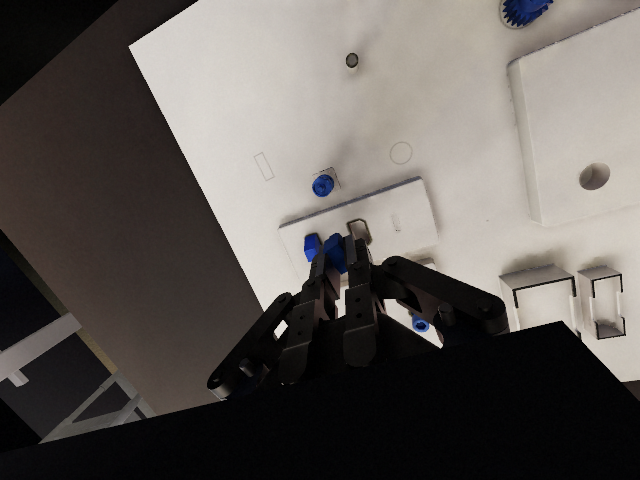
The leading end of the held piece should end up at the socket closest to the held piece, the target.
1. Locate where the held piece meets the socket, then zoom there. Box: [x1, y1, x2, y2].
[290, 180, 400, 290]
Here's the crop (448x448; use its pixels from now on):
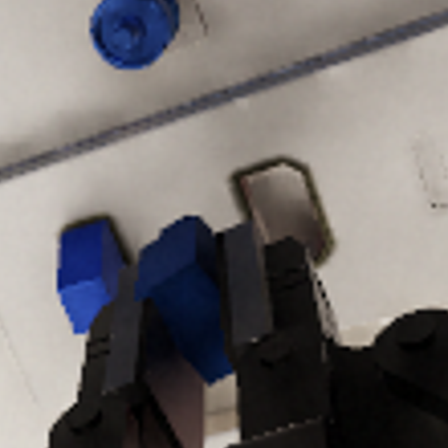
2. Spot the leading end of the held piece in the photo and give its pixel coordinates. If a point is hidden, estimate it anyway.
(203, 252)
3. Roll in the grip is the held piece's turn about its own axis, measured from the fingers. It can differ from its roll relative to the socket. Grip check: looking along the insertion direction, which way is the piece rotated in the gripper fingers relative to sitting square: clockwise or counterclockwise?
Counterclockwise
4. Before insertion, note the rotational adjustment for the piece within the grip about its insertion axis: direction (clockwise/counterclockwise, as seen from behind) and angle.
Clockwise, 12°
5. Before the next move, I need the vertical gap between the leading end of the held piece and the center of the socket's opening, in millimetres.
11.5
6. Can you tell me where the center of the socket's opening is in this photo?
(284, 217)
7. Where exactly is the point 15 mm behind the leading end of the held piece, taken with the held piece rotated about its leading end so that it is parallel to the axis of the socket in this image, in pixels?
(196, 283)
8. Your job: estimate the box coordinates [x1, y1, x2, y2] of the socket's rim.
[239, 166, 324, 270]
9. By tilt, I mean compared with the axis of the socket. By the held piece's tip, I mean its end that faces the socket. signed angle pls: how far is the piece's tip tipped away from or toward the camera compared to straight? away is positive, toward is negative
-6°
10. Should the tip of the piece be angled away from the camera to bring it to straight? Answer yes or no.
yes
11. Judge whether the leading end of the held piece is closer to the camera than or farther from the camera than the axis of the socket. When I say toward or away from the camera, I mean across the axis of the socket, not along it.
Farther
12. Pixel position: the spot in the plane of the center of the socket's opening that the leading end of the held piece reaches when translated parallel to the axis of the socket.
(208, 231)
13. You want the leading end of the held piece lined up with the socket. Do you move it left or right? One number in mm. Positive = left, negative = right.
-13.9
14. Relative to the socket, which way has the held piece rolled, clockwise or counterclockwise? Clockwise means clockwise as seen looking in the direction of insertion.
Counterclockwise
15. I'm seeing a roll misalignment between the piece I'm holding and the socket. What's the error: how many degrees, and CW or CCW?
16° CCW
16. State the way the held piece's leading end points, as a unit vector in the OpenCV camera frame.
[0.07, -0.46, 0.89]
